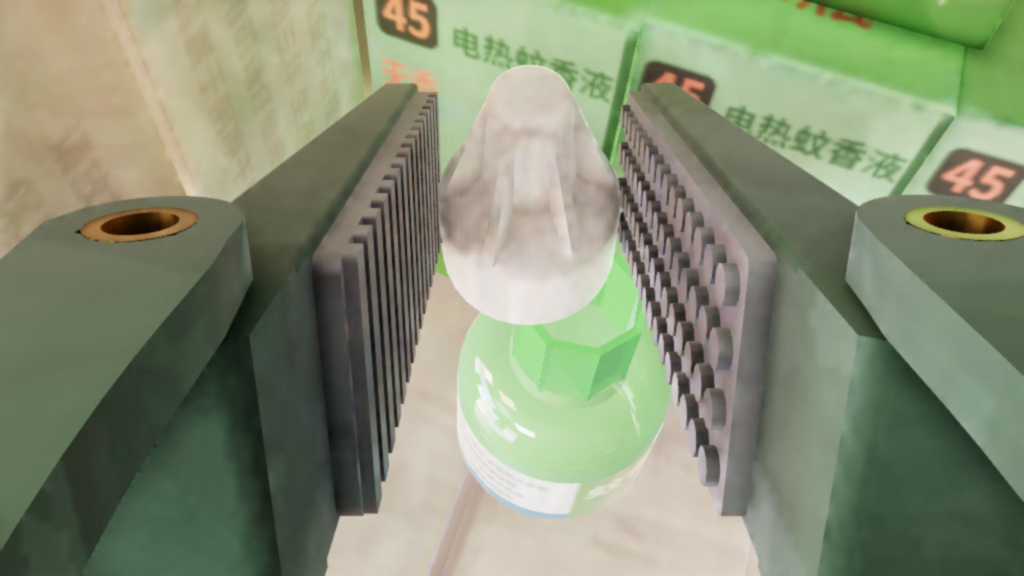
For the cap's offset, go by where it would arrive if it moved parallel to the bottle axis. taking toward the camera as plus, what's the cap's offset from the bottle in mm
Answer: -4 mm

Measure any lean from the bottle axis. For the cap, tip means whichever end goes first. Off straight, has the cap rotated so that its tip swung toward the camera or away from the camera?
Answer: Away from the camera

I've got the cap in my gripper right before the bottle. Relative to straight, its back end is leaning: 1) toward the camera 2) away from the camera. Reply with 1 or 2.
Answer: 1

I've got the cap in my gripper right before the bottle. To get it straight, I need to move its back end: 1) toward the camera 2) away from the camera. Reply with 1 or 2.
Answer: 2

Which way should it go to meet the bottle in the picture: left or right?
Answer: Right

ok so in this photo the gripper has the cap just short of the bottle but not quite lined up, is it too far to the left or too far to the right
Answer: too far to the left

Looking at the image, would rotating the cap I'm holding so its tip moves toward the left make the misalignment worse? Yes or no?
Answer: No
